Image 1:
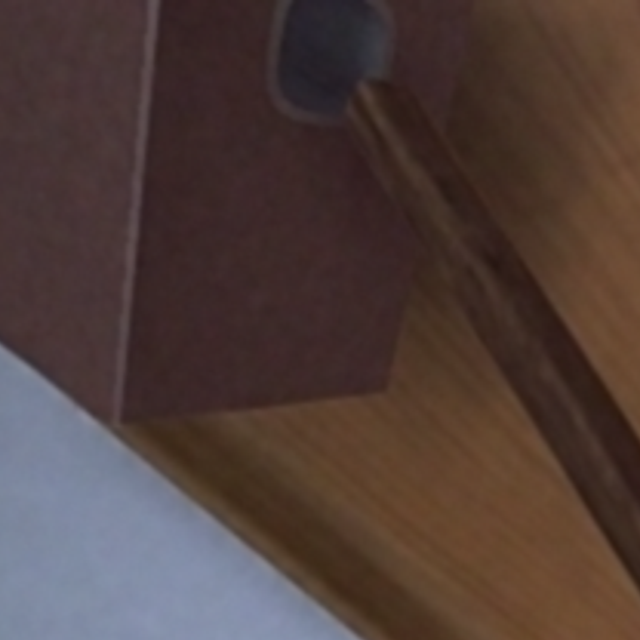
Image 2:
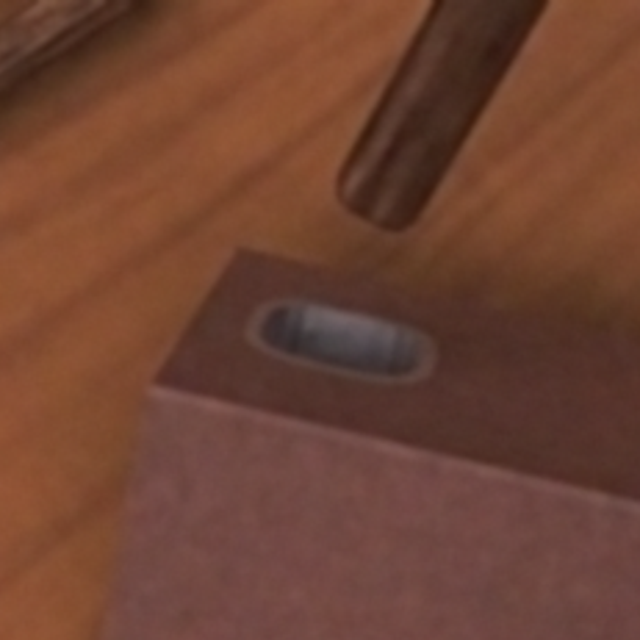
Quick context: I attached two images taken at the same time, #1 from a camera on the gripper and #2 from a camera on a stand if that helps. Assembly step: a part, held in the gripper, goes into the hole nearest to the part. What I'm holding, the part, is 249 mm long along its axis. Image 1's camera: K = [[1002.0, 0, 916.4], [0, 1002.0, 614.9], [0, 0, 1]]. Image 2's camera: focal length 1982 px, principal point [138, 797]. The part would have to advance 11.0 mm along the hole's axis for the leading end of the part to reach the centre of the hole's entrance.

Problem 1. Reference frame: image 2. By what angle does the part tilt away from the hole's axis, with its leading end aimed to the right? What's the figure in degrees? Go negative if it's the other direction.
-15.7
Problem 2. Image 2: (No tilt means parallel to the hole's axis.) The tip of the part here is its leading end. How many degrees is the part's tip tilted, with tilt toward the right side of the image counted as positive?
-15.7°
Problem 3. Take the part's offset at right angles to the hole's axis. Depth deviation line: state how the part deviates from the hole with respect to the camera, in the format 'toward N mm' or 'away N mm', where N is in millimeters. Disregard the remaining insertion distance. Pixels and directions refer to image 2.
toward 4.5 mm
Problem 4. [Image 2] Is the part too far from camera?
No
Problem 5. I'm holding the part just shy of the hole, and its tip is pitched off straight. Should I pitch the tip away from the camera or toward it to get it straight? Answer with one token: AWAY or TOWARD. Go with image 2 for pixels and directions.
TOWARD
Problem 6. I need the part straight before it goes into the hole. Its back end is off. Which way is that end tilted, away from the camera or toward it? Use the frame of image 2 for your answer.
Toward the camera.
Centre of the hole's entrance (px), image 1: [333, 56]
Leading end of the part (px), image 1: [378, 104]
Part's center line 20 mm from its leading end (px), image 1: [479, 262]
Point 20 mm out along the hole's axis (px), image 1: [489, 153]
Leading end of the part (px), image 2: [373, 202]
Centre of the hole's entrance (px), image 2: [342, 339]
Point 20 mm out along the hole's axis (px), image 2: [409, 46]
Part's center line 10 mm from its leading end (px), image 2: [448, 73]
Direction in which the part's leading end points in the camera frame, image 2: [-0.37, 0.58, 0.72]
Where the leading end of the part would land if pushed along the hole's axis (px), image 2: [337, 361]
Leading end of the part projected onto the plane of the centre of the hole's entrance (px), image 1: [291, 50]
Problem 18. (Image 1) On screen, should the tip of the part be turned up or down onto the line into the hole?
down
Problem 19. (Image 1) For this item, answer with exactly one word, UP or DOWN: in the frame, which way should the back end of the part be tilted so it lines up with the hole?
UP
